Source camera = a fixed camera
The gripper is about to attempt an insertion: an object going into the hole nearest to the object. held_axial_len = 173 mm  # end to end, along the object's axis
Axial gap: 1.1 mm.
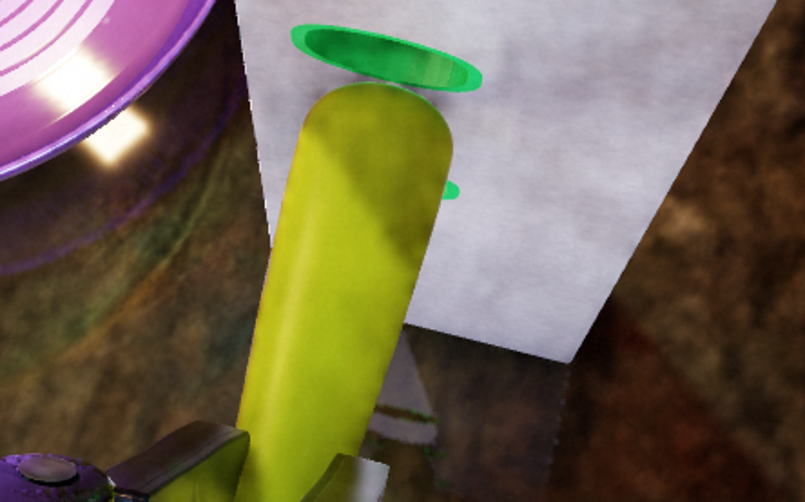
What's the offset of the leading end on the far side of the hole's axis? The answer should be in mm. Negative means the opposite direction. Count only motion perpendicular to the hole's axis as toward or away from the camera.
6.4
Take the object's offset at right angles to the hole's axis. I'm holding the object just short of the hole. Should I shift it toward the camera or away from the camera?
I should shift it toward the camera.
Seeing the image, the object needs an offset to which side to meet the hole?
The left
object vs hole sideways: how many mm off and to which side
2.1 mm, right
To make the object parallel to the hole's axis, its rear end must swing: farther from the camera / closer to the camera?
Farther
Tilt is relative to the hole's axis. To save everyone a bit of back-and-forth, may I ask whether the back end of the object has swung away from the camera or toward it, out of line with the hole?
Toward
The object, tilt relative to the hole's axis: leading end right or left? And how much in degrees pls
0°
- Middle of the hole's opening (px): (385, 58)
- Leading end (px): (391, 88)
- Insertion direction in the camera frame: [0.24, -0.86, 0.45]
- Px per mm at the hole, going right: 6.7
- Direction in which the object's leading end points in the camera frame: [0.22, -0.81, 0.55]
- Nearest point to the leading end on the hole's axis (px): (384, 64)
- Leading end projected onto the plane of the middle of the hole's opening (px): (393, 82)
